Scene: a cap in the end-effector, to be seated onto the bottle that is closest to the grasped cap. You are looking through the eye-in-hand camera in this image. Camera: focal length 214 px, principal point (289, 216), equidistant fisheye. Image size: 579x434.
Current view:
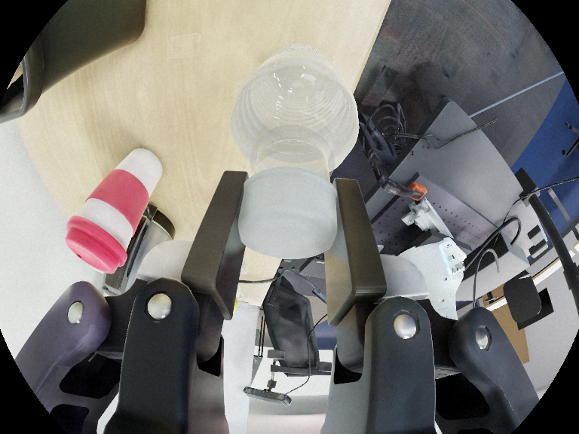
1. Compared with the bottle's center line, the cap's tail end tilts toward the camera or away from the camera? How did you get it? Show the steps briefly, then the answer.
If it were straight, the cap would be seen about 46° from end-on
It's seen about 52° from end-on
Its tail end leans 52 - 46 = 6° away from the camera, so its leading end points toward the camera
Answer: Away
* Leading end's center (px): (288, 203)
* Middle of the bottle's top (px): (291, 170)
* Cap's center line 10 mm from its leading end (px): (286, 232)
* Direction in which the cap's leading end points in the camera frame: [0.05, -0.82, 0.56]
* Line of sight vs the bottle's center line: 38°
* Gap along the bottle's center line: 15.6 mm
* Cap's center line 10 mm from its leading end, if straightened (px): (286, 230)
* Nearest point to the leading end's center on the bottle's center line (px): (289, 203)
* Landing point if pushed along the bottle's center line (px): (291, 170)
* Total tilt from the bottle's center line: 6°
